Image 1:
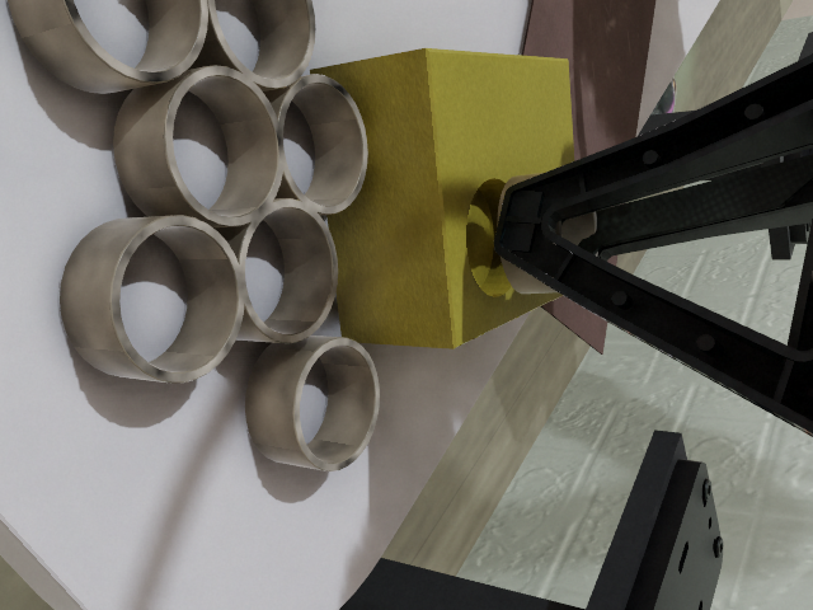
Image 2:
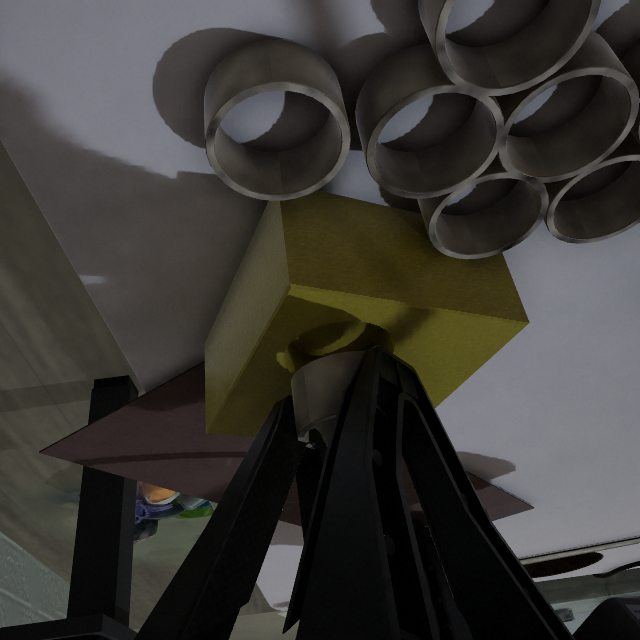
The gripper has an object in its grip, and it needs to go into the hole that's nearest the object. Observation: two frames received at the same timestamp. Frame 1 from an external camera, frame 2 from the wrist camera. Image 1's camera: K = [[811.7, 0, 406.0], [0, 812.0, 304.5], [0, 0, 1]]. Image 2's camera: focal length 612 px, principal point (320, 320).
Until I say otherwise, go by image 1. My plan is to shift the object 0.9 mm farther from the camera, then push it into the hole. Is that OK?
No. Swing the object's tail end 3° down in the image and 5° closer to the camera, pivoting on its leading end. Then make that move, and guide it straight in.
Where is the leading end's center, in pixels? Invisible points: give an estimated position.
(521, 235)
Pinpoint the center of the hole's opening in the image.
(496, 237)
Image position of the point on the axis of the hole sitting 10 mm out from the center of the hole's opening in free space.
(537, 236)
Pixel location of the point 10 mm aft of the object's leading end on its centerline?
(565, 231)
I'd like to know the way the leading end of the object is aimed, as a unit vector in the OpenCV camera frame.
[-0.86, 0.03, 0.51]
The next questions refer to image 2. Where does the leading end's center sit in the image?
(346, 376)
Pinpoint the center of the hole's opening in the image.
(339, 353)
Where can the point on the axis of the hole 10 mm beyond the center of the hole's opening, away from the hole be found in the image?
(345, 391)
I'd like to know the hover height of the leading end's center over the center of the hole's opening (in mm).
6.6
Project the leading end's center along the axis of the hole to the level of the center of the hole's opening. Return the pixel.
(342, 352)
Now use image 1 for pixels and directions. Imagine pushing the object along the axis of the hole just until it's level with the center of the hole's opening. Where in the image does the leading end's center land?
(494, 235)
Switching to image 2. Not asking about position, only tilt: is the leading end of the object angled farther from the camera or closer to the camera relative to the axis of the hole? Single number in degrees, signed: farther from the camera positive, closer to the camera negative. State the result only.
-6
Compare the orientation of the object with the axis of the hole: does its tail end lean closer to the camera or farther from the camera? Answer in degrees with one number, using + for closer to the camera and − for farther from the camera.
-6
